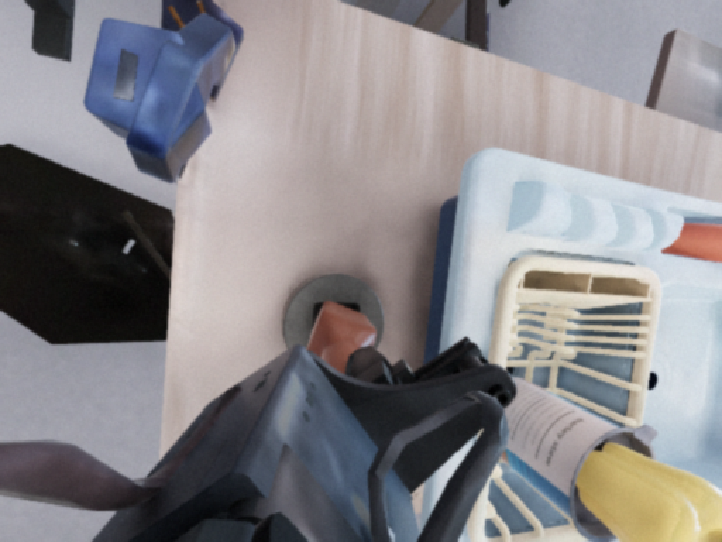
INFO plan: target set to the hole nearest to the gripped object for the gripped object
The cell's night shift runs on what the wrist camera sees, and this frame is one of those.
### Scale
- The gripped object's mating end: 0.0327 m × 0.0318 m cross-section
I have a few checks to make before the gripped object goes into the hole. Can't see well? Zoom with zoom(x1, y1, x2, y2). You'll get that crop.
zoom(290, 260, 470, 440)
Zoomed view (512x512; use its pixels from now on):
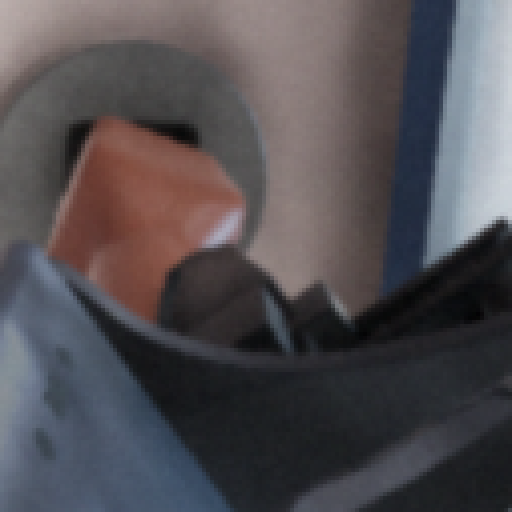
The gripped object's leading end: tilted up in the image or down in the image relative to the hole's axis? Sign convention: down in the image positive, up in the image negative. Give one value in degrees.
-2
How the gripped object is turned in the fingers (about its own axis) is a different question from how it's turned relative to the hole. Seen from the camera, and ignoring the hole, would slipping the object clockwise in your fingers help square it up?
Yes
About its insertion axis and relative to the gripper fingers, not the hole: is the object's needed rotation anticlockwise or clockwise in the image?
clockwise
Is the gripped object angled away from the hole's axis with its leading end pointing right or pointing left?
right
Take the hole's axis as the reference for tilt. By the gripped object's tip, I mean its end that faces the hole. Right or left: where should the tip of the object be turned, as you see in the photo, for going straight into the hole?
left
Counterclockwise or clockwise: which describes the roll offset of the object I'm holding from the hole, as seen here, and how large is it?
Clockwise, 18°.
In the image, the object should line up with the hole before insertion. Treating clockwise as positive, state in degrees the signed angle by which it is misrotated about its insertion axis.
+18°
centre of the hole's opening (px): (130, 187)
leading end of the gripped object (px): (137, 194)
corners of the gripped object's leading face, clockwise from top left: (98, 109), (225, 159), (175, 276), (49, 229)
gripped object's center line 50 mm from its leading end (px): (141, 265)
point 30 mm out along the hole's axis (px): (163, 216)
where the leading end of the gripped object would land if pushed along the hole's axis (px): (130, 187)
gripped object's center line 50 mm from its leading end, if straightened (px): (201, 251)
